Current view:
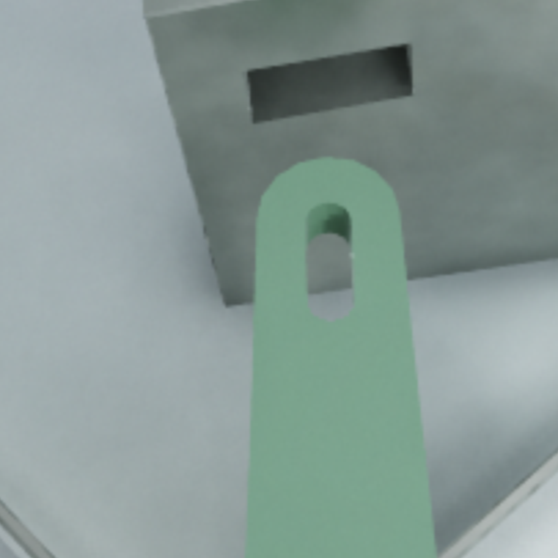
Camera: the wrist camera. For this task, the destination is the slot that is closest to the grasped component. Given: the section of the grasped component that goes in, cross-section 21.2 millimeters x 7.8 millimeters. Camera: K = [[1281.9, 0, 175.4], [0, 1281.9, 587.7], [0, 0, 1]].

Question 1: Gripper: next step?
Tilt the grasped component's tail end 4° right, pivoting on its leading end. Twist it 4° counterclockwise, as seen from its tail end. Move the grasped component 2.1 mm right. Then push it straight in.
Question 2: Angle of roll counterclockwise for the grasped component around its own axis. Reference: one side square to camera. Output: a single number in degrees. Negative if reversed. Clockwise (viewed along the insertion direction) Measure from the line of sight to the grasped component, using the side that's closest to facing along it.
-2
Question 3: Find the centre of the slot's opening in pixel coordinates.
(329, 84)
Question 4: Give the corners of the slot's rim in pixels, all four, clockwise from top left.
(242, 71), (412, 41), (413, 96), (252, 123)
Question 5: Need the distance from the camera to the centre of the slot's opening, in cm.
21.5 cm
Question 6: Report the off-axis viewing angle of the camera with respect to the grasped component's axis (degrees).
53
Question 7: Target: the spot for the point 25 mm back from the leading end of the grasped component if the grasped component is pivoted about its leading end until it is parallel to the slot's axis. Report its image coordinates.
(342, 316)
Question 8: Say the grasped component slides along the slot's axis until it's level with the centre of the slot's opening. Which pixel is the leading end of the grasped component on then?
(316, 93)
